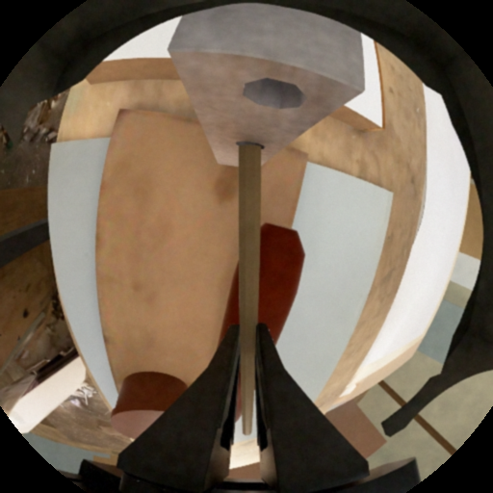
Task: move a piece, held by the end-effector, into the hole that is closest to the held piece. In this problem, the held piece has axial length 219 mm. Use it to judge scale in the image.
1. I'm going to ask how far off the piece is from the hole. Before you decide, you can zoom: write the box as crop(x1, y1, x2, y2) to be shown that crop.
crop(180, 100, 290, 210)
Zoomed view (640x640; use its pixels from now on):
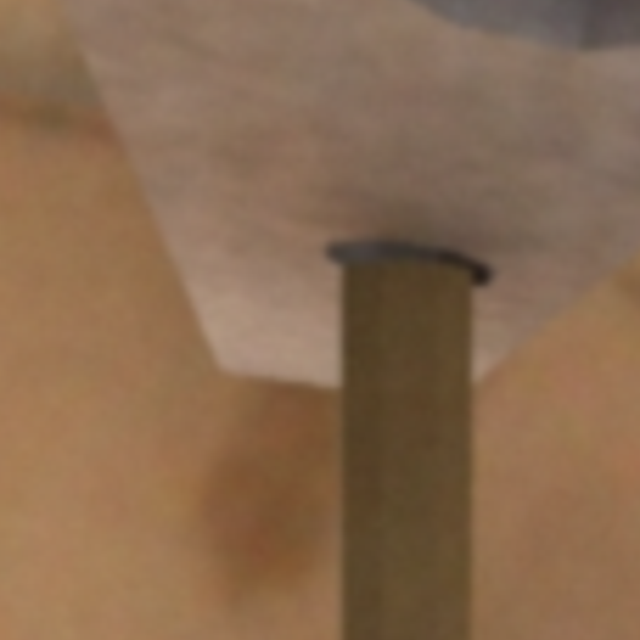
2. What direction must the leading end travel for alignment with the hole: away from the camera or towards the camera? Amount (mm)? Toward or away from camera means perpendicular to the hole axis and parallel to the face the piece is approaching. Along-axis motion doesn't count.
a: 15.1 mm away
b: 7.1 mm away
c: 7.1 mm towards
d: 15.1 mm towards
b
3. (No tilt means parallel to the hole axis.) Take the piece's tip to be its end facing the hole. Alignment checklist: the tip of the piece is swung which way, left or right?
left
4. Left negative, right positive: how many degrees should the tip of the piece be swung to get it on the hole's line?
9°
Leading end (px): [405, 274]
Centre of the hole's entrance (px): [409, 264]
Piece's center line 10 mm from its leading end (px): [405, 419]
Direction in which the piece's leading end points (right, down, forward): [0.00, -0.96, -0.28]
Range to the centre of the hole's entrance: 8.9 cm
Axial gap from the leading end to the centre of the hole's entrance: 2.5 mm
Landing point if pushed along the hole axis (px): [411, 240]
